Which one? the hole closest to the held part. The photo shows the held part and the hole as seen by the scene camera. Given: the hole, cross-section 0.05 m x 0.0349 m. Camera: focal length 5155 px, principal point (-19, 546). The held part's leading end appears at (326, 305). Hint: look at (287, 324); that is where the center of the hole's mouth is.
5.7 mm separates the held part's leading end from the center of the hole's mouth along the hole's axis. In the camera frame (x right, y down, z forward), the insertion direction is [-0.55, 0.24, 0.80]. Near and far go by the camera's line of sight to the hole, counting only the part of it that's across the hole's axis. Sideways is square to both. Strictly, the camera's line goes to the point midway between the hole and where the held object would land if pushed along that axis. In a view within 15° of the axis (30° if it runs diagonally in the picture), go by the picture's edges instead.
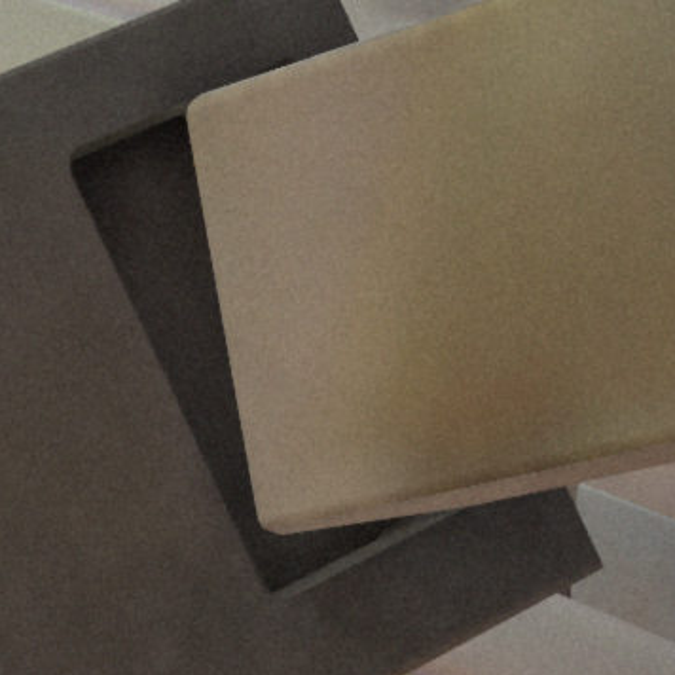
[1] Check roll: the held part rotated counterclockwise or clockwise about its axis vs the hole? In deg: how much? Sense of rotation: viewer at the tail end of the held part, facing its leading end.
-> 14° clockwise
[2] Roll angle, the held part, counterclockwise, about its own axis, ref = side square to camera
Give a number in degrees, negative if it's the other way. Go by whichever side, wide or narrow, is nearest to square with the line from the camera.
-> -7
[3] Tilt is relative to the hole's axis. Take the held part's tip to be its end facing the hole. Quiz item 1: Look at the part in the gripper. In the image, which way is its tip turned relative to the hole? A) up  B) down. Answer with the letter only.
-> A
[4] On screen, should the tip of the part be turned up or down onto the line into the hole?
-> down
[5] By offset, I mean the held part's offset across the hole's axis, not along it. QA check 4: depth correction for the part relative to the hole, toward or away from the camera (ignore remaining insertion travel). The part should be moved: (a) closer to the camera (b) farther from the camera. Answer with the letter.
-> a
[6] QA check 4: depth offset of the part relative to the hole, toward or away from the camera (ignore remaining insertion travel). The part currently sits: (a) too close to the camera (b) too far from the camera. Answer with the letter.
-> b
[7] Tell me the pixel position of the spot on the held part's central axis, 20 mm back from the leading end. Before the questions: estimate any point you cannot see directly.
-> (454, 271)
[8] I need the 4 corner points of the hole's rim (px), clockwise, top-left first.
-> (61, 153), (300, 51), (503, 487), (272, 606)
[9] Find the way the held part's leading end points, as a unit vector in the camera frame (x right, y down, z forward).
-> [-0.57, 0.13, 0.81]
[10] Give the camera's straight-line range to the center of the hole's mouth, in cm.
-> 52.7 cm
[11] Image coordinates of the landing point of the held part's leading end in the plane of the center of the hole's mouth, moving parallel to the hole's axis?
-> (292, 321)
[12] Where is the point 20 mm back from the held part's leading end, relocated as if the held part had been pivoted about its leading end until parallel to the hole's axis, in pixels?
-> (449, 249)
